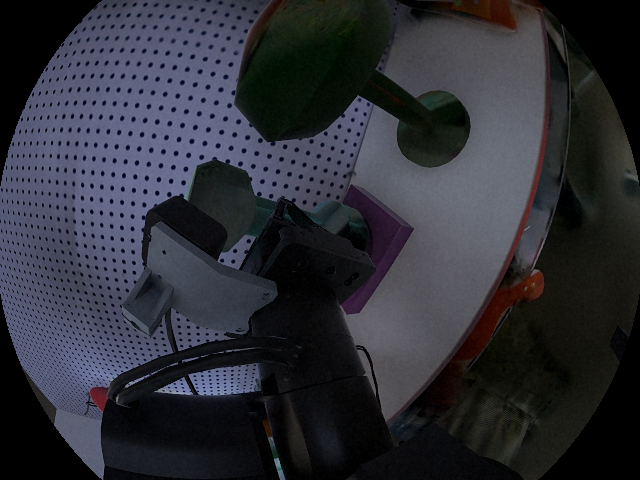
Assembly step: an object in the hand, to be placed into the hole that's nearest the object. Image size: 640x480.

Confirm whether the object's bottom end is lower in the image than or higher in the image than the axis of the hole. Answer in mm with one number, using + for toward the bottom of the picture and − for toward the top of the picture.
-6

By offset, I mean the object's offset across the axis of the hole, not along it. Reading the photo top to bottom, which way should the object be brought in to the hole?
Toward the bottom

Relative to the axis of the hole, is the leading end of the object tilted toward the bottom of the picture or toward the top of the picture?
Down

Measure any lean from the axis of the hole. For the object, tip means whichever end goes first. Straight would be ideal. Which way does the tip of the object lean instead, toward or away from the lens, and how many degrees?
Away from the lens, 9°

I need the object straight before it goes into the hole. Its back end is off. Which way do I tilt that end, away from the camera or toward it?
Away from the camera.

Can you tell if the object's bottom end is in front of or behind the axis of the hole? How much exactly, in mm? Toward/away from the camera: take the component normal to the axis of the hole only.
0 mm

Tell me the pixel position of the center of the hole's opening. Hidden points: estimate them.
(350, 245)

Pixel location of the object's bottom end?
(347, 239)

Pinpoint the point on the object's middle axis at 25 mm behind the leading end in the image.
(333, 236)

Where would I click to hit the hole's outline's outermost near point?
(372, 248)

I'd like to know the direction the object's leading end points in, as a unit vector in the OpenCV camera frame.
[0.75, 0.17, 0.64]

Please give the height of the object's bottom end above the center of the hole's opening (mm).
6

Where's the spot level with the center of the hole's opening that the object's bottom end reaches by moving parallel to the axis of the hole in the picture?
(351, 240)

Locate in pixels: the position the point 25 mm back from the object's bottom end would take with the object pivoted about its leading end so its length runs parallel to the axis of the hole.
(330, 237)
